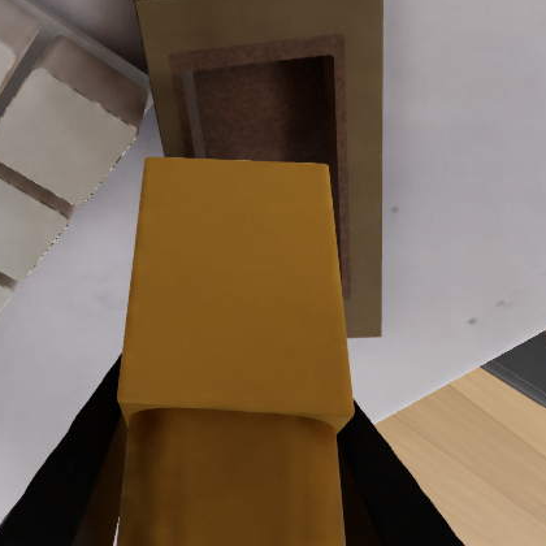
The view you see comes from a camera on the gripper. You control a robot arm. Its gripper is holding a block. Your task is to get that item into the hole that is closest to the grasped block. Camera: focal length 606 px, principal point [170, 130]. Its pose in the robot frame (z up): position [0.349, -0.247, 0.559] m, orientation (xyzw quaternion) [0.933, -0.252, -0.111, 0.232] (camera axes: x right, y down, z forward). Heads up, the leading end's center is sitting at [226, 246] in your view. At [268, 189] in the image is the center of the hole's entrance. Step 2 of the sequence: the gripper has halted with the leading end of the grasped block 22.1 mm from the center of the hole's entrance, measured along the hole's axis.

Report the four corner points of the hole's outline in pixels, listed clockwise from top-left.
[180, 71], [333, 54], [342, 287], [218, 294]

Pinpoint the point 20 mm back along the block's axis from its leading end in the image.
[225, 347]

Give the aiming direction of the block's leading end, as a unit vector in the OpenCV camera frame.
[0.07, -0.79, 0.60]

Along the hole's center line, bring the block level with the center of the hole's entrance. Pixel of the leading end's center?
[227, 183]

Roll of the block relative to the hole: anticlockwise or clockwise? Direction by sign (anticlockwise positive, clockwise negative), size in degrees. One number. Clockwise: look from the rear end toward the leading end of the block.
-10

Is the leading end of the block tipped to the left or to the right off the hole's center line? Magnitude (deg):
right, 1°

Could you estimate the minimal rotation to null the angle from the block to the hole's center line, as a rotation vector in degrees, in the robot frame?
[-20, 11, 0]

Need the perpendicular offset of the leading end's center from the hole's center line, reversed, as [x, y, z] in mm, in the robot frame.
[7.6, -5.7, 0.0]

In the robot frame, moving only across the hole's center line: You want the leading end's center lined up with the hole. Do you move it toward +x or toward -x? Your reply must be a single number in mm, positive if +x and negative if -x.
+8

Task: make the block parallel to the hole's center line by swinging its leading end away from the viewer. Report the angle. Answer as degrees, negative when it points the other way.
+23

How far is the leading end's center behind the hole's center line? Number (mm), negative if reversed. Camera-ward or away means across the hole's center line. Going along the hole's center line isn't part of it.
-2

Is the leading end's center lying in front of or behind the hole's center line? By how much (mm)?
in front, 2 mm

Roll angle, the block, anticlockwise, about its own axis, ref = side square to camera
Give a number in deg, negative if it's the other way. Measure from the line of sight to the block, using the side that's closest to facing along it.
-2
